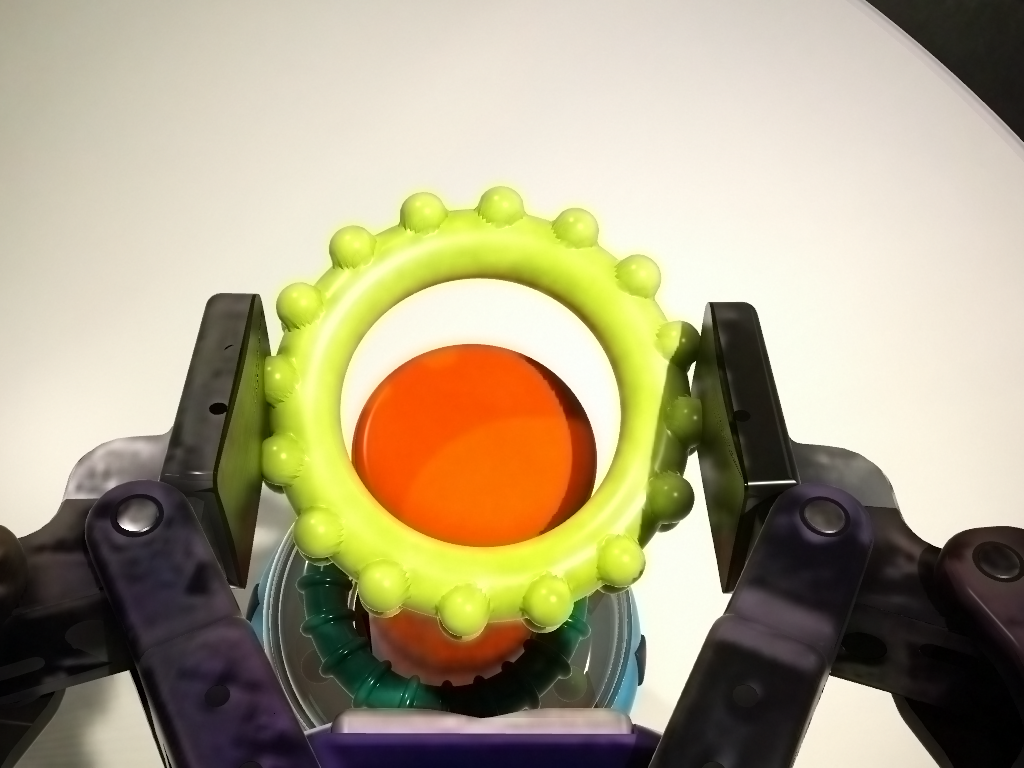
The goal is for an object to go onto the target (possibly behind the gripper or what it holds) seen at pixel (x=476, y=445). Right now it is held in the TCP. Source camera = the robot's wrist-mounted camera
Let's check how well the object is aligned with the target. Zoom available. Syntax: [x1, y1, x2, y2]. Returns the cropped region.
[180, 100, 780, 700]
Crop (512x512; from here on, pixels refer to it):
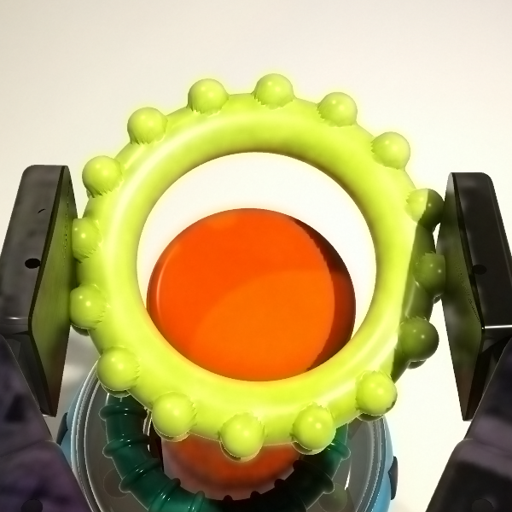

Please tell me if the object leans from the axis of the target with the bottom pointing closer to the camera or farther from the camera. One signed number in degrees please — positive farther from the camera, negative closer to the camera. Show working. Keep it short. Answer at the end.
If it were straight, the object would be seen about 25° from end-on
It's seen about 13° from end-on
Its tail end leans 25 - 13 = 12° closer to the camera, so its bottom points farther from the camera
Answer: 12

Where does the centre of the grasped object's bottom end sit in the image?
(256, 273)

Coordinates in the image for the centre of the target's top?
(252, 294)

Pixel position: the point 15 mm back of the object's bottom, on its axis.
(258, 252)

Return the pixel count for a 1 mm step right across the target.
5.3

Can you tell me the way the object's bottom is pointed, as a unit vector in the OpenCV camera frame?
[-0.05, 0.26, 0.97]

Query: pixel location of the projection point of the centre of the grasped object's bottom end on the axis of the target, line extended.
(256, 272)

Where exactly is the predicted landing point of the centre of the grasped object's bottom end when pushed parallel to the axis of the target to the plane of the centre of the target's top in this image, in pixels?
(253, 295)
